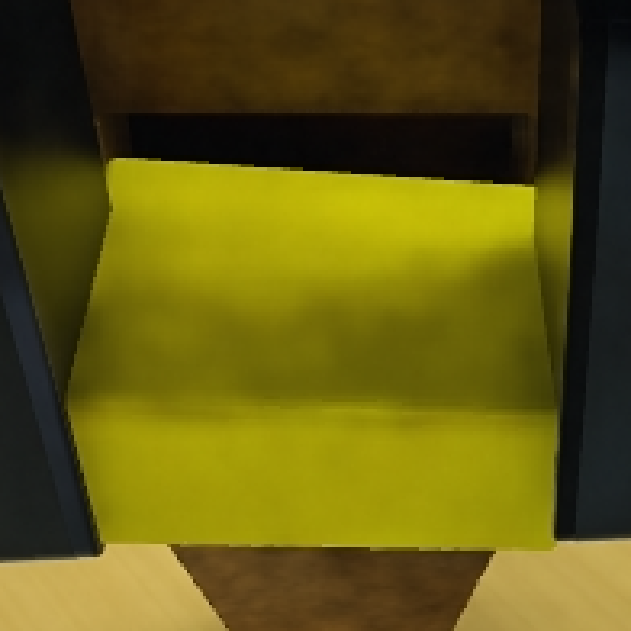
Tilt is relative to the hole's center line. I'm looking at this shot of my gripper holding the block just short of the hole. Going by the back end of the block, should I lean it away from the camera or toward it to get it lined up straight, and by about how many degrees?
Toward the camera, 4°
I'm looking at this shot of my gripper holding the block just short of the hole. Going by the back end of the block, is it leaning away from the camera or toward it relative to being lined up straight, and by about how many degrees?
Away from the camera, 4°
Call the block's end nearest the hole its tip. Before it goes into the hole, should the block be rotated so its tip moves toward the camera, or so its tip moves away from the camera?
It should be rotated so its tip moves away from the camera.
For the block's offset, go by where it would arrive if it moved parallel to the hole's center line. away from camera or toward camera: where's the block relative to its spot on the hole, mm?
away from camera, 0.8 mm
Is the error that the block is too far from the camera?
Yes
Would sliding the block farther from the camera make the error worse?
Yes
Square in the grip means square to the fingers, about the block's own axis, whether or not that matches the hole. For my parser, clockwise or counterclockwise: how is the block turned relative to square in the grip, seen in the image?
clockwise
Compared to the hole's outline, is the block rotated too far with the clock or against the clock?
with
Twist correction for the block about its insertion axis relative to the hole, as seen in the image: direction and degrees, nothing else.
counterclockwise 4°
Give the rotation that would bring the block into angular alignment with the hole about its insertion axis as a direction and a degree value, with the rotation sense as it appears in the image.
anticlockwise 4 deg
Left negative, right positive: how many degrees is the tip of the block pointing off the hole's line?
2°
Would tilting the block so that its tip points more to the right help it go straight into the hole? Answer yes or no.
no
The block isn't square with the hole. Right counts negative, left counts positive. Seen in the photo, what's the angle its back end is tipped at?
2°
